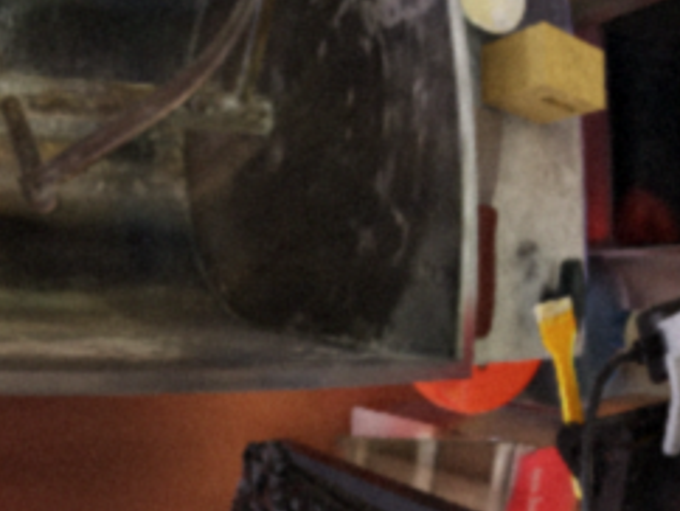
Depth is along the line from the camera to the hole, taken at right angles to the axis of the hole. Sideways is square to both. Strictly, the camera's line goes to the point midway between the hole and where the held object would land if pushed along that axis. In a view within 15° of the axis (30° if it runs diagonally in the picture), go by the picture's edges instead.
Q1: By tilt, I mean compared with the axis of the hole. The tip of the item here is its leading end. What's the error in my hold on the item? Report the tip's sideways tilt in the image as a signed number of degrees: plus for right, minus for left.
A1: -21.2°
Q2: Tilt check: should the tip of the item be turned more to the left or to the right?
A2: right
